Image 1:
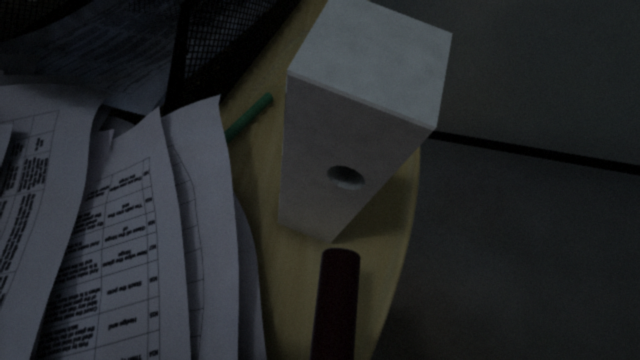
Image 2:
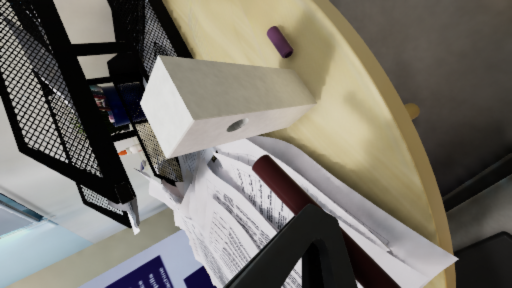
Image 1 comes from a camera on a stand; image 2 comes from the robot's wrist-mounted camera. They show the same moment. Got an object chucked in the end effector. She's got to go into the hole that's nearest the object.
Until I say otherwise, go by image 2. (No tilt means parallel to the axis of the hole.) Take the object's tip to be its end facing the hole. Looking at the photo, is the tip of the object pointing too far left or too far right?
It's pointing too far left.
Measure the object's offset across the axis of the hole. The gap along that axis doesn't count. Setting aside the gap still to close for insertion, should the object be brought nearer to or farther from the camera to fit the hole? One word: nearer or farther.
farther
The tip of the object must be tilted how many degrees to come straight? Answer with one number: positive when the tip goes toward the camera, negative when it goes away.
+5°
